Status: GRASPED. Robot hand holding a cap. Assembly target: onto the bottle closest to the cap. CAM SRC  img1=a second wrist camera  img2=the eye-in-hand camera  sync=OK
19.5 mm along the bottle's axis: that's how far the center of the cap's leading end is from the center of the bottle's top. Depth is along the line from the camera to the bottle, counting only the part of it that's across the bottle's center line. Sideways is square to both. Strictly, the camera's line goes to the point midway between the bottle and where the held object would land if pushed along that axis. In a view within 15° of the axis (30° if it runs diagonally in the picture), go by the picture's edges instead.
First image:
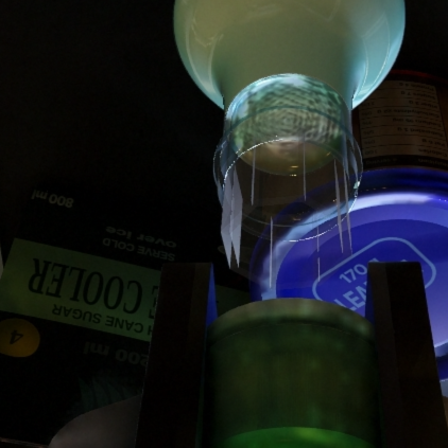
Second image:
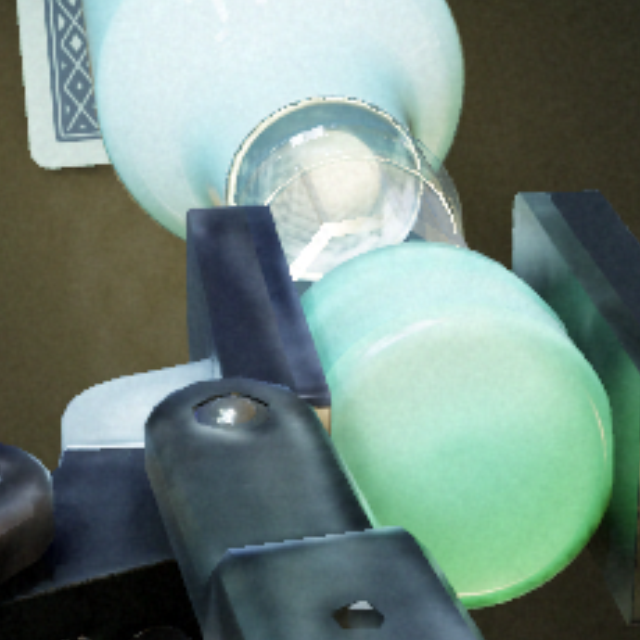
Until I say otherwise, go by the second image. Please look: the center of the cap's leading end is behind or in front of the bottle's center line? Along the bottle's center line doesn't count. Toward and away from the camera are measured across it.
In front
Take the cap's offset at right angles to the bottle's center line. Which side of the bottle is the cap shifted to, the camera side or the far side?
The camera side, 1.9 mm.
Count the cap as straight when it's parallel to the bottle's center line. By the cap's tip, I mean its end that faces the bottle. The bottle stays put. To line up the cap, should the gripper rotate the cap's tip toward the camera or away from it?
Rotate the tip 9° toward the camera.
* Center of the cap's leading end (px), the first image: [289, 347]
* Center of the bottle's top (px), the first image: [286, 244]
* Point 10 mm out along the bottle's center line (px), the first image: [286, 290]
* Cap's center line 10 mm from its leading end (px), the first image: [291, 411]
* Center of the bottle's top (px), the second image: [376, 308]
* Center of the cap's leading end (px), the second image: [413, 384]
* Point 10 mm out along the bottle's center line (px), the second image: [397, 354]
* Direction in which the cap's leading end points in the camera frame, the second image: [-0.02, -0.19, 0.98]
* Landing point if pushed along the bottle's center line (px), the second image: [372, 291]
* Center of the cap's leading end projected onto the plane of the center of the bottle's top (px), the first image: [289, 253]
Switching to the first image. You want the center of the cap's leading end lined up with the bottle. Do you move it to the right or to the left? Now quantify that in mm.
Left, 0.5 mm
